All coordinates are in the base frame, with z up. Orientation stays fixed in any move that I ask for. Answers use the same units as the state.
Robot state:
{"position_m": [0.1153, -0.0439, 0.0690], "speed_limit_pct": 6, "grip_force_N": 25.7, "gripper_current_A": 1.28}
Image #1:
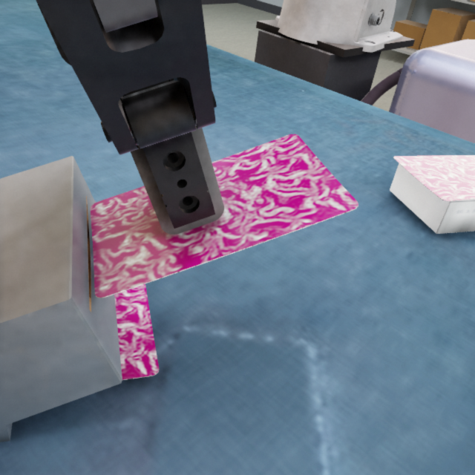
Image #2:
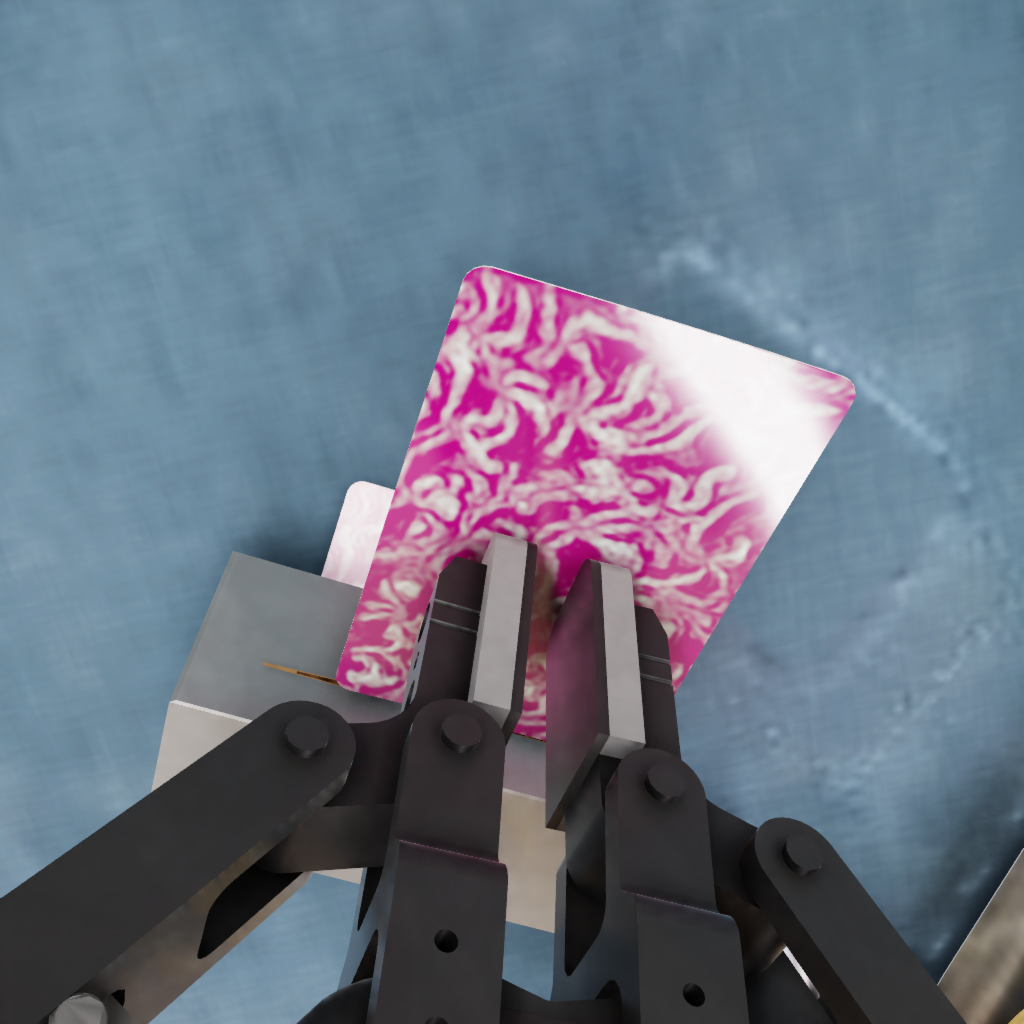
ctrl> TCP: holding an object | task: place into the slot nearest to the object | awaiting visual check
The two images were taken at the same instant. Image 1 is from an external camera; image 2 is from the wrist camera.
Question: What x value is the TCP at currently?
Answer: 0.1153 m

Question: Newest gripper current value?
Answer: 1.28 A

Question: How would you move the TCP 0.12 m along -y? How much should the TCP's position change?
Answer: [0.0000, -0.1200, 0.0000]
